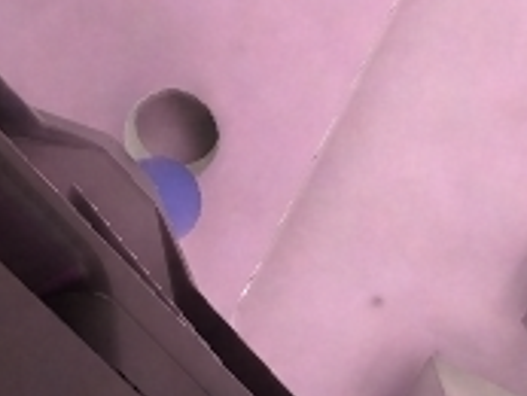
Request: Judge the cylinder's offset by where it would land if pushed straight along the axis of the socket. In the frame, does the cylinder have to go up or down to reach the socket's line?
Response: It has to go up in the frame.
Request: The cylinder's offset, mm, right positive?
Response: -1.5 mm
